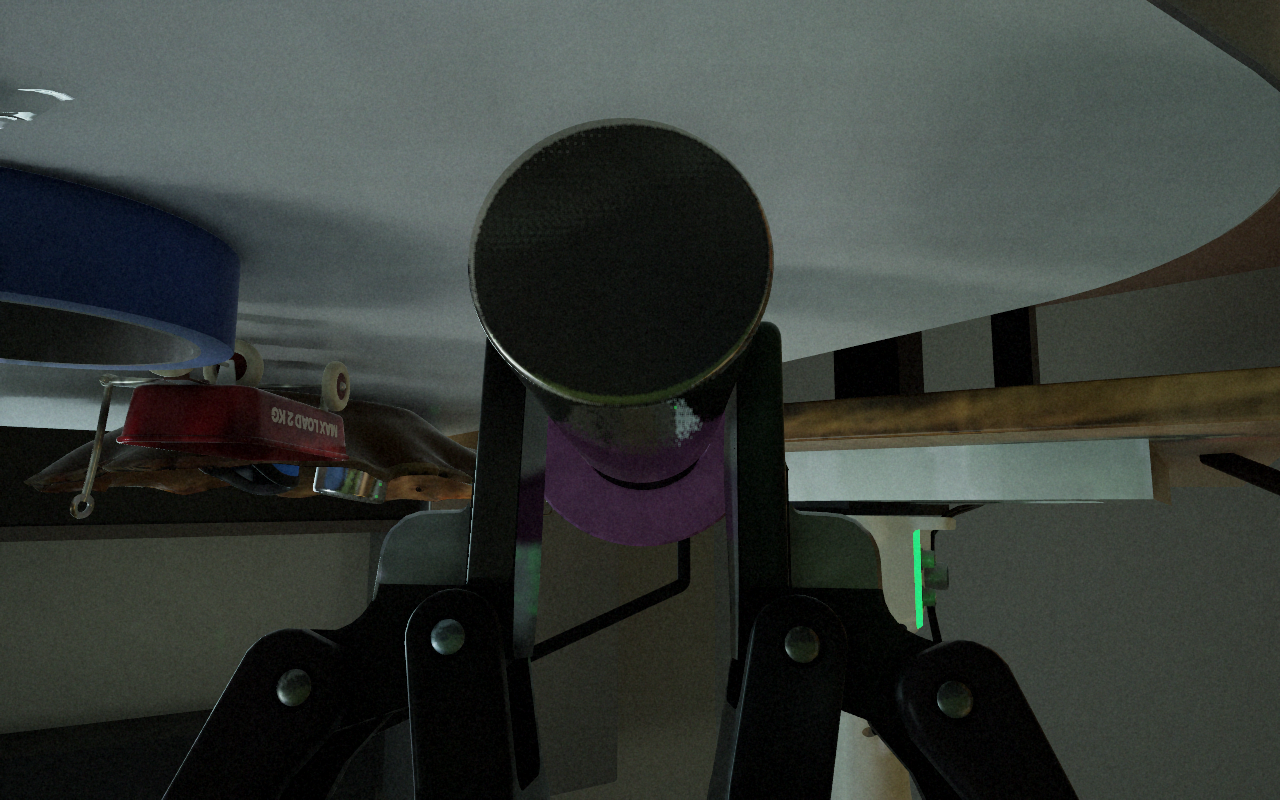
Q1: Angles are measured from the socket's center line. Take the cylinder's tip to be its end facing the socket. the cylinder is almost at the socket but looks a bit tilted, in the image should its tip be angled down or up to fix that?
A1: its tip should be angled up.

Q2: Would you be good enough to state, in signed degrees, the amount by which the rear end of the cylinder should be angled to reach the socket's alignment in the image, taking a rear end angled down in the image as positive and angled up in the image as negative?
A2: +3°
